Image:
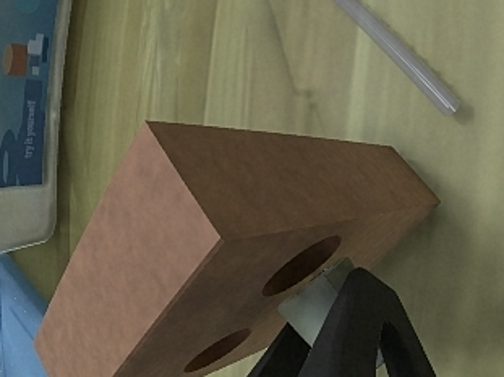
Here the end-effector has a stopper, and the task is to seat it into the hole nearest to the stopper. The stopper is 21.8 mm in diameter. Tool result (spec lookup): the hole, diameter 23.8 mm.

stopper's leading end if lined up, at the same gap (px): (311, 278)
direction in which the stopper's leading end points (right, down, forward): [-0.61, -0.78, 0.10]
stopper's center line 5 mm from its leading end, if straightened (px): (323, 296)
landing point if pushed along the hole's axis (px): (302, 269)
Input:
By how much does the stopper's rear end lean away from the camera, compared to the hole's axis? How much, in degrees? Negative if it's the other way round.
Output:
14
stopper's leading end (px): (311, 280)
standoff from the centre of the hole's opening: 4 mm
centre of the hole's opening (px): (302, 267)
